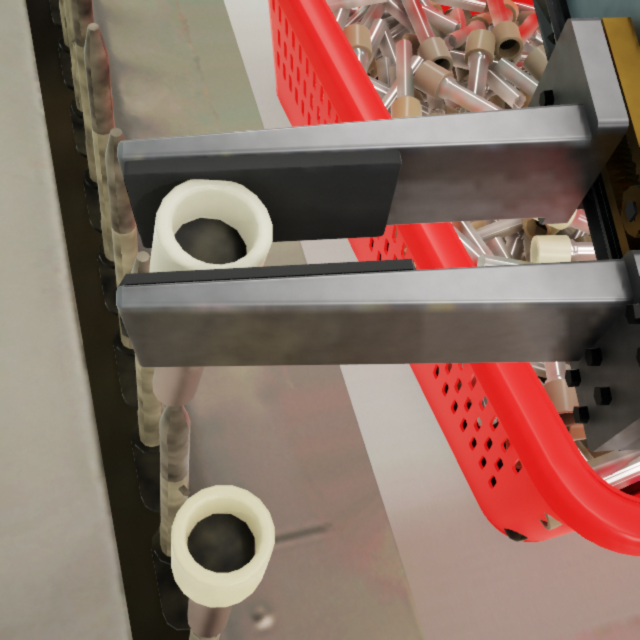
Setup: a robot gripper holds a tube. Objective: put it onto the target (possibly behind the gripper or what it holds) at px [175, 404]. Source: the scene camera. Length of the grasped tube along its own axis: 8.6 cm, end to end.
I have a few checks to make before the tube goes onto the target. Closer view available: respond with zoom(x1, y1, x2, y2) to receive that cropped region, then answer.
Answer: zoom(110, 340, 210, 440)
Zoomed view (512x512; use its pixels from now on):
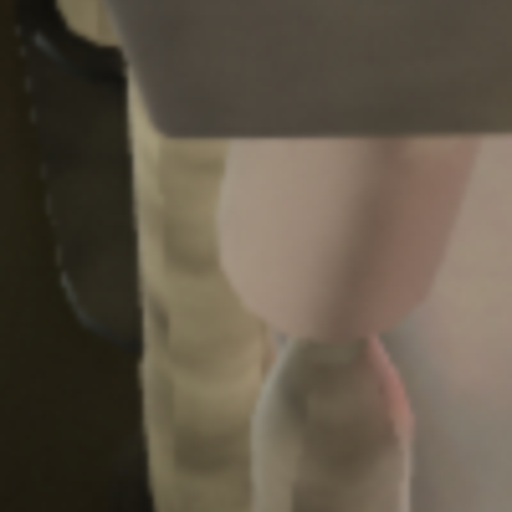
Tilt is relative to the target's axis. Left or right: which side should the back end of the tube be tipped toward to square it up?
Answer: Left
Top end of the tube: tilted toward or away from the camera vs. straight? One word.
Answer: toward
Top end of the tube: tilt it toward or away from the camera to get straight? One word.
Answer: away
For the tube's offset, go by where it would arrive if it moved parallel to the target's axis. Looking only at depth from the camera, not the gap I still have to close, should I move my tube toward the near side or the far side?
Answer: Toward the near side.
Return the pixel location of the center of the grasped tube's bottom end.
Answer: (331, 235)
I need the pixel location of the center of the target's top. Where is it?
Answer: (333, 332)
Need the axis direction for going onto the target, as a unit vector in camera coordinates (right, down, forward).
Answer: [-0.15, 0.50, 0.85]
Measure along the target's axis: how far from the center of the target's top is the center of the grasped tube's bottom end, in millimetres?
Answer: 9.2 mm
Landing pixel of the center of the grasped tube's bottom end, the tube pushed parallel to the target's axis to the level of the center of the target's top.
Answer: (331, 307)
